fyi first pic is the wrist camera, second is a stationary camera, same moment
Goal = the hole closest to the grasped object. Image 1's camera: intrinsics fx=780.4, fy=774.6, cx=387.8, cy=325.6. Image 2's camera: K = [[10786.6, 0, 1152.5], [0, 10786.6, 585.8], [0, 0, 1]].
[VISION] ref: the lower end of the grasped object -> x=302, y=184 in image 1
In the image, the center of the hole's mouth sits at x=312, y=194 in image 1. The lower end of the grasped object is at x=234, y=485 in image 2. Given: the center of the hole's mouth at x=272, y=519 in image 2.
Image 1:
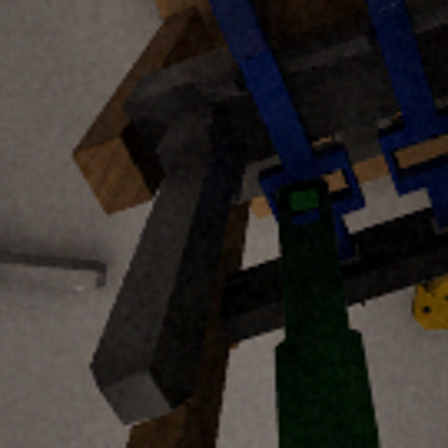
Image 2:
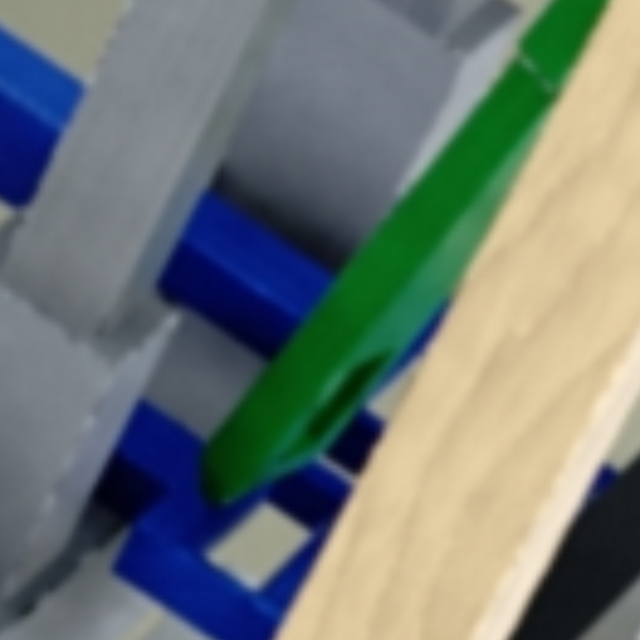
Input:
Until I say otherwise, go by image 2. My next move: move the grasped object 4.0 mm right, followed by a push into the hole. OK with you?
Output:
No. Tilt the grasped object's tail end 9° left, pivoting on its leading end. Roll it 11° counterclockwise, as seen from its tail end. Then make that move, and slide it straight in.
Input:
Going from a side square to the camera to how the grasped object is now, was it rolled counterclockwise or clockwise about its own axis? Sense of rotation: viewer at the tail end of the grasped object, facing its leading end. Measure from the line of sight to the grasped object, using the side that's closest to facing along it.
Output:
Clockwise
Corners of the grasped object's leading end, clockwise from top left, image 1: x=280, y=182, x=322, y=175, x=324, y=186, x=282, y=193
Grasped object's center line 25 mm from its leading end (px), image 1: x=309, y=245
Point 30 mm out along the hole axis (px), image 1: x=313, y=252
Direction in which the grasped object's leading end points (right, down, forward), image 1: [-0.14, -0.66, 0.74]
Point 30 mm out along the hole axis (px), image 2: x=409, y=255
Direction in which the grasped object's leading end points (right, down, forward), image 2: [-0.55, 0.62, 0.57]
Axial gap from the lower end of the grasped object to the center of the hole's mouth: 1.5 mm
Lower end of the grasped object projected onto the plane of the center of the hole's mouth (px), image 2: x=228, y=499
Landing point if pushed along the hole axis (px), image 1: x=302, y=181
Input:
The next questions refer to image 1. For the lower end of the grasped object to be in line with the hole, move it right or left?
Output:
Right
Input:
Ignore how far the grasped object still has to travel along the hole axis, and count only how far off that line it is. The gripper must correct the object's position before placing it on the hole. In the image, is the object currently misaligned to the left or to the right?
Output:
To the left
